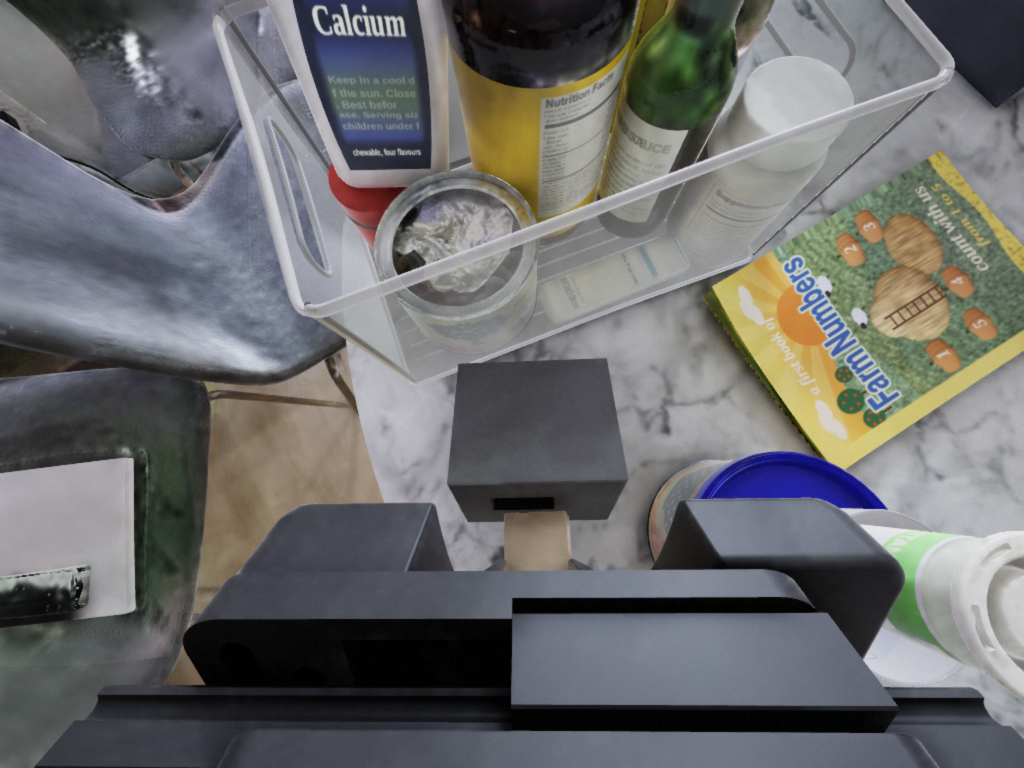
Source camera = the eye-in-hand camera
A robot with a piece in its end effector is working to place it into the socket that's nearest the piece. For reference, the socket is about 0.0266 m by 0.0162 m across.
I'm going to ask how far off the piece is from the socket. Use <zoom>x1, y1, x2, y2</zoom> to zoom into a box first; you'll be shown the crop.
<zoom>430, 460, 600, 630</zoom>
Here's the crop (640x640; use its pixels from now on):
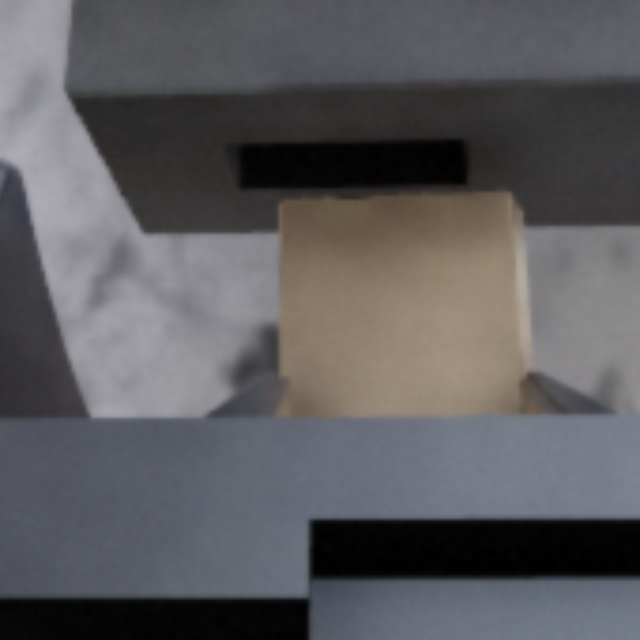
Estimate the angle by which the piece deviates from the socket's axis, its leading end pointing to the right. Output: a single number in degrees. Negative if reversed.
0
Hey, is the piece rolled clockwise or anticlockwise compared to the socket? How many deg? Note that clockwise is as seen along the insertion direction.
anticlockwise, 9°
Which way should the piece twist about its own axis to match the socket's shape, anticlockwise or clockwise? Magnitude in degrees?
clockwise, 9°
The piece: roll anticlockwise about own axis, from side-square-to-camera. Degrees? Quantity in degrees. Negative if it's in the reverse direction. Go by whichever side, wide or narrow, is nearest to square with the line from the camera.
9
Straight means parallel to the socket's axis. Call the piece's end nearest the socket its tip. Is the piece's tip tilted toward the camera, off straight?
Yes.
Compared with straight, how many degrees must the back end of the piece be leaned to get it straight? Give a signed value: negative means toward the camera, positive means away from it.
-8°
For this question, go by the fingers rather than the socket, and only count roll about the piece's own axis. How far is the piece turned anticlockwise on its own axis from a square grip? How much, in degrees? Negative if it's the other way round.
10
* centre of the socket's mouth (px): [350, 165]
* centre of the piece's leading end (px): [404, 204]
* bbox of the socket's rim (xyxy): [223, 139, 472, 189]
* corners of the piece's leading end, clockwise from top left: [278, 199], [510, 190], [523, 209], [308, 217]
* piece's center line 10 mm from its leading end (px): [407, 302]
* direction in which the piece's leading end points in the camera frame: [-0.01, -0.90, 0.44]
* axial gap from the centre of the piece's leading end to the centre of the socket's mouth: 4.2 mm
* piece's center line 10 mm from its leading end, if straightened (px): [407, 300]
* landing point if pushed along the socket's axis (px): [402, 166]
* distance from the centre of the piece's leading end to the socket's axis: 5.8 mm
